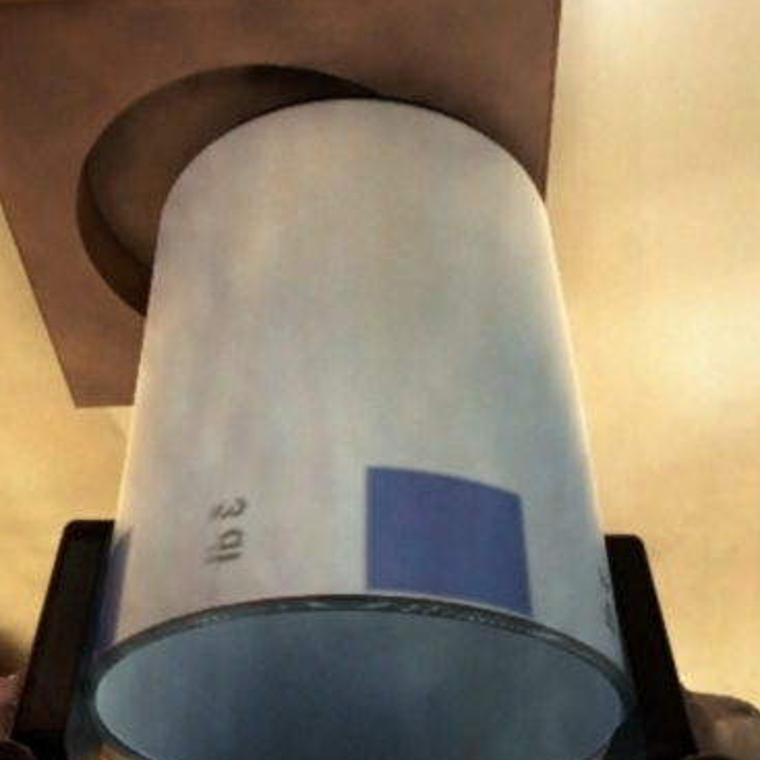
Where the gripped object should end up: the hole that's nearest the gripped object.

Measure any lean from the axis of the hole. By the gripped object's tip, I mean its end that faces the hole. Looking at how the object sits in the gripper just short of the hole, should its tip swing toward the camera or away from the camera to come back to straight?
Its tip should swing 4° away from the camera.
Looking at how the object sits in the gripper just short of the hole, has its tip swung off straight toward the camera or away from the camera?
Its tip has swung 4° toward the camera.
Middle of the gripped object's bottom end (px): x=354, y=237
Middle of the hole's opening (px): x=272, y=228
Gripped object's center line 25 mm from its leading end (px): x=354, y=339
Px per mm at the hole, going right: 5.5
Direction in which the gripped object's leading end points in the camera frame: [-0.01, -0.80, 0.60]
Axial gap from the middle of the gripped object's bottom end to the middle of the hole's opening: 2.7 mm
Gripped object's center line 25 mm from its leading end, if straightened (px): x=355, y=332
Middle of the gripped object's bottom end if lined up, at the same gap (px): x=271, y=237
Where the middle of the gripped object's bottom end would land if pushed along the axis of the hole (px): x=354, y=228
